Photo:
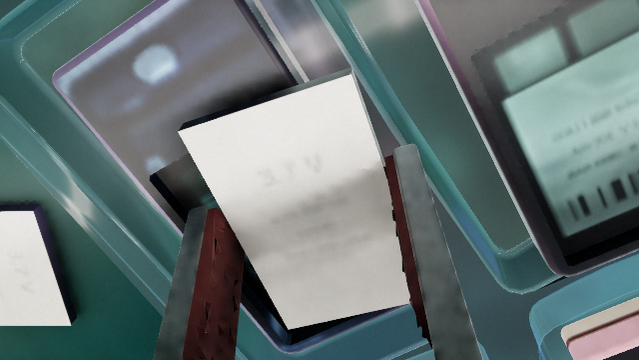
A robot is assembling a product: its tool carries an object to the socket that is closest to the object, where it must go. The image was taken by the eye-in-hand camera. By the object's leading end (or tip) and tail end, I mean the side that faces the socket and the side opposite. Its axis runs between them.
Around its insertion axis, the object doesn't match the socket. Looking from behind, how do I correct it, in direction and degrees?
Counter-clockwise by 12°

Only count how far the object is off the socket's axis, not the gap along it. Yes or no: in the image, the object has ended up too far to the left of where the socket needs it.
No

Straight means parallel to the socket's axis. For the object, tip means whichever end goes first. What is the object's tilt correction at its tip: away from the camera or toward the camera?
The tip needs 5° away from the camera.

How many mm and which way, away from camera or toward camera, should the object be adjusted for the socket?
13.1 mm away from the camera.
